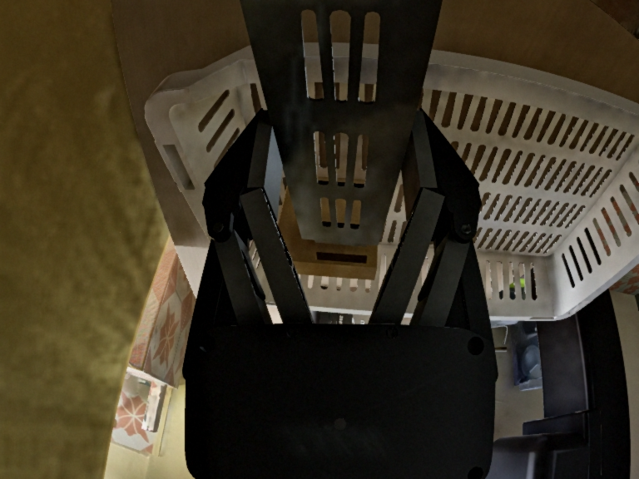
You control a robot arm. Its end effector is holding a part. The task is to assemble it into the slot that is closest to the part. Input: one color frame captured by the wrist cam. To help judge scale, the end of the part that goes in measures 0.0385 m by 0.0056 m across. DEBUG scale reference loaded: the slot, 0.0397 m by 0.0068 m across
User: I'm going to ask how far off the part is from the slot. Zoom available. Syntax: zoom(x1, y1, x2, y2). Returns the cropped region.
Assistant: zoom(200, 60, 480, 340)
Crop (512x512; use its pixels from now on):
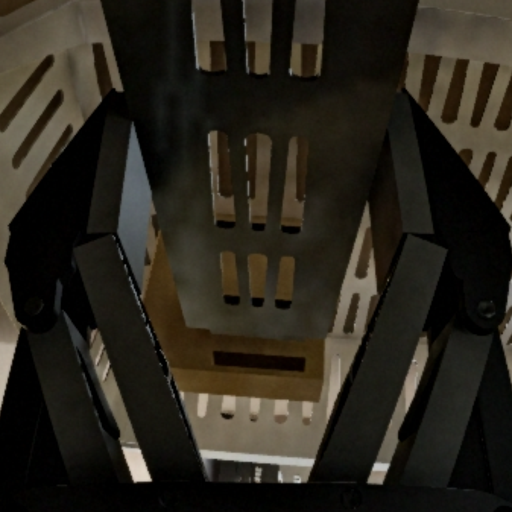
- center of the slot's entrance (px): (258, 361)
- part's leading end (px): (258, 331)
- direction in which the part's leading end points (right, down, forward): [0.05, 0.37, 0.93]
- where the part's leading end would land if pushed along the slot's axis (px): (257, 351)
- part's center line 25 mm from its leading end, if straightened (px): (258, 294)

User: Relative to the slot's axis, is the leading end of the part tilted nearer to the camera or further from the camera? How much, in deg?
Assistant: 11° further

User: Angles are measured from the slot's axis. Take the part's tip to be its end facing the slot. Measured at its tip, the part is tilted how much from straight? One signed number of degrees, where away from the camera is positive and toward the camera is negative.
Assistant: +11°

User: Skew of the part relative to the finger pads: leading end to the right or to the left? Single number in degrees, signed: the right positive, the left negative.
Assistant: 0

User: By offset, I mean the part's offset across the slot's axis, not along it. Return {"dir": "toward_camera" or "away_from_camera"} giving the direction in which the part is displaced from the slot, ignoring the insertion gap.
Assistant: {"dir": "away_from_camera"}

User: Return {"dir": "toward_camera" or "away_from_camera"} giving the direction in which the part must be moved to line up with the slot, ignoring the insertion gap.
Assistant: {"dir": "toward_camera"}
